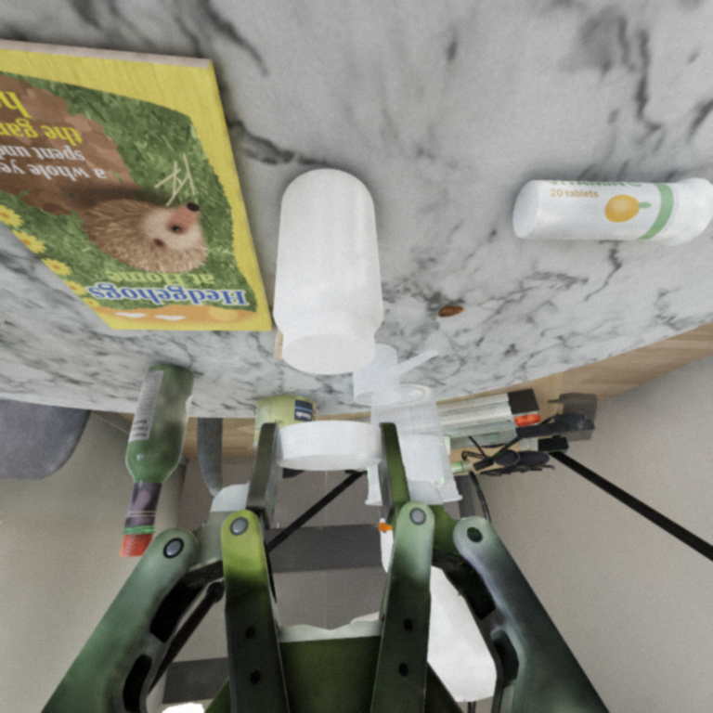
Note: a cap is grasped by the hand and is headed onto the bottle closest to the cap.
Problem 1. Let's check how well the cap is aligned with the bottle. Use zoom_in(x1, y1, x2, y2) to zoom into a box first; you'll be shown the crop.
zoom_in(230, 290, 460, 520)
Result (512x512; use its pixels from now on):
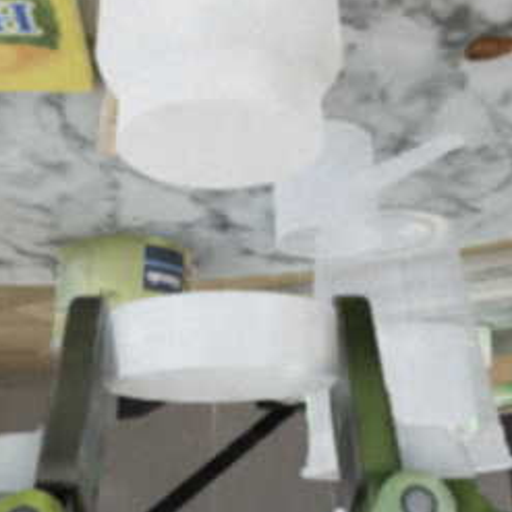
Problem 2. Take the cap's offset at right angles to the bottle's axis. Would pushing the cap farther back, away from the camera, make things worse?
Yes
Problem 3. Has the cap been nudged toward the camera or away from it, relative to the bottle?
Away from it
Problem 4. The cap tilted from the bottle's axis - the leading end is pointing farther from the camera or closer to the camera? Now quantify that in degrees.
1.2° closer
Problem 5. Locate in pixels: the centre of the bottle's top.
(221, 148)
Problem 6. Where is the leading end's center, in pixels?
(223, 320)
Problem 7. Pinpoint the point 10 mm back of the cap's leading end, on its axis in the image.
(223, 371)
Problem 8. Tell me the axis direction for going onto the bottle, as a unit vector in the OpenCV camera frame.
[-0.04, -0.90, 0.44]
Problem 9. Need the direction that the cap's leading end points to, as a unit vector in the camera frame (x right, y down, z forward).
[-0.03, -0.91, 0.42]
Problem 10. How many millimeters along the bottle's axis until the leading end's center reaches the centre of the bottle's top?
30.5 mm
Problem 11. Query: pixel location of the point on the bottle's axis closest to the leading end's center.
(222, 298)
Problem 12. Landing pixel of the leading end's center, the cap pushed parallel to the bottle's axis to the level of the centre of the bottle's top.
(222, 182)
